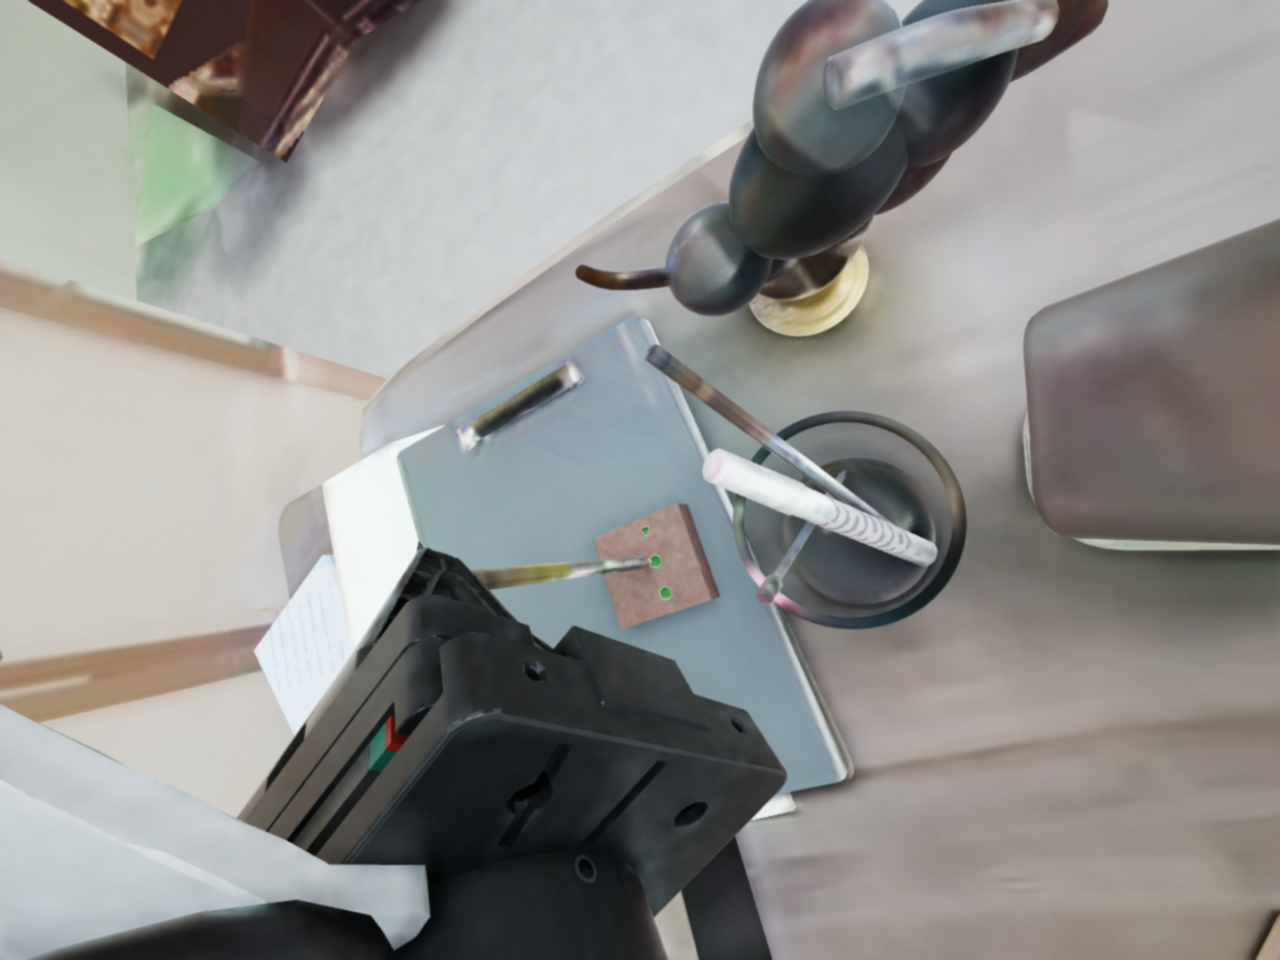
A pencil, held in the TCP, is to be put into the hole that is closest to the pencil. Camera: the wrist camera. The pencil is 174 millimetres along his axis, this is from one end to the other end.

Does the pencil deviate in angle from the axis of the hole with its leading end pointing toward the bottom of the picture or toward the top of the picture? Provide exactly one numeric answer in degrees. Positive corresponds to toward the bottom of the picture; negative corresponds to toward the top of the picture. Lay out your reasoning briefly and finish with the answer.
Leading end at (653, 561)
50 mm back along its center line: (615, 565)
If it were straight, that would be at (615, 566)
The difference has a component of 0.7 px toward the top of the picture
At about 2.01 px/mm, that's 0.7 / 2.01 = 0.3 mm
Its back end leans asin(0.3 / 50) = 0° that way
Answer: 0
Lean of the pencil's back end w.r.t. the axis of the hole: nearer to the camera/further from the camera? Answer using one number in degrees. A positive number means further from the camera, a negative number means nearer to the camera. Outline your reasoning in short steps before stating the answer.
Leading end at (653, 561)
50 mm back along its center line: (615, 565)
If it were straight, that would be at (615, 566)
The difference has a component of 0.4 px nearer to the camera
At about 1.78 px/mm, that's 0.4 / 1.78 = 0.2 mm
Its back end leans asin(0.2 / 50) = 0° that way
Answer: 0
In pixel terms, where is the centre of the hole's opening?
(655, 561)
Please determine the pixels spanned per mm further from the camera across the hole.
1.5
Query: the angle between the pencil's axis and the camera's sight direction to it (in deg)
22°
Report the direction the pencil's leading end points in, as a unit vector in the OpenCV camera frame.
[0.40, 0.10, 0.91]
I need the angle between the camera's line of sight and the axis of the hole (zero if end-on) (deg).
22°
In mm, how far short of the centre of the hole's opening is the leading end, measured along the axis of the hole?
7.8 mm
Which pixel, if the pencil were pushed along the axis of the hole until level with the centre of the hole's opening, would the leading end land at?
(657, 560)
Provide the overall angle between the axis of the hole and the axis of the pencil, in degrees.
0°
